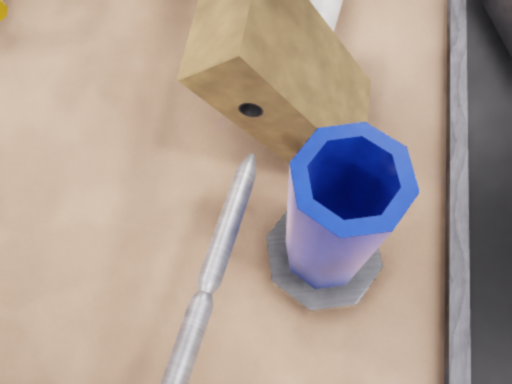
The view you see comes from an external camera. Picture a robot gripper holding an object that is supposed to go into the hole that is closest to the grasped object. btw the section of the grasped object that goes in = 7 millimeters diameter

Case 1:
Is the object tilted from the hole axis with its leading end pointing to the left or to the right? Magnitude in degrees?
right, 7.2°
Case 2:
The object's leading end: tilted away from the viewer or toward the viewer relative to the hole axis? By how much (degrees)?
away, 5.3°
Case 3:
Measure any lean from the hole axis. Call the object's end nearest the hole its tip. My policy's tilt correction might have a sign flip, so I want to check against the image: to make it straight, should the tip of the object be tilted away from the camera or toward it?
The tip should be tilted toward the camera.
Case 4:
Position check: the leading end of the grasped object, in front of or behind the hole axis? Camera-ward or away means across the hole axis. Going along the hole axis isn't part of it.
in front
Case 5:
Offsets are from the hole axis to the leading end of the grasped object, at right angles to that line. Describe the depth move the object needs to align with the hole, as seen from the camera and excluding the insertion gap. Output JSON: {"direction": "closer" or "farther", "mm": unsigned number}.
{"direction": "farther", "mm": 1.1}
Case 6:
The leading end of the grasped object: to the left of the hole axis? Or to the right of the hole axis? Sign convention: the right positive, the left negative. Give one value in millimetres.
3.3
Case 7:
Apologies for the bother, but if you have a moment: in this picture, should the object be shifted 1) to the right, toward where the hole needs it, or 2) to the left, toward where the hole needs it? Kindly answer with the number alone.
2
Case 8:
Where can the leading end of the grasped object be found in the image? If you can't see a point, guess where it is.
(252, 155)
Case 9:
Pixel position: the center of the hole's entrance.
(250, 110)
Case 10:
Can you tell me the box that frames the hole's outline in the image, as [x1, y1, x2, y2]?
[240, 104, 261, 116]
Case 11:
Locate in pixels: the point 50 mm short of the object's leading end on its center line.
(202, 299)
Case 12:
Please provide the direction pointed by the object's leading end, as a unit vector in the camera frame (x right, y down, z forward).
[0.27, -0.86, 0.44]
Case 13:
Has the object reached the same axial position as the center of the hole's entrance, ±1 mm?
no
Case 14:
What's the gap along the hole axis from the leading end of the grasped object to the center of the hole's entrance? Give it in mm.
17.6 mm
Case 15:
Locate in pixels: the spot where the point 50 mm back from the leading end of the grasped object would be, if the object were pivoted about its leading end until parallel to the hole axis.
(223, 307)
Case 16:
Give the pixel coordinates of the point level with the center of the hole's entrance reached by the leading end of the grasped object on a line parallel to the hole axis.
(260, 110)
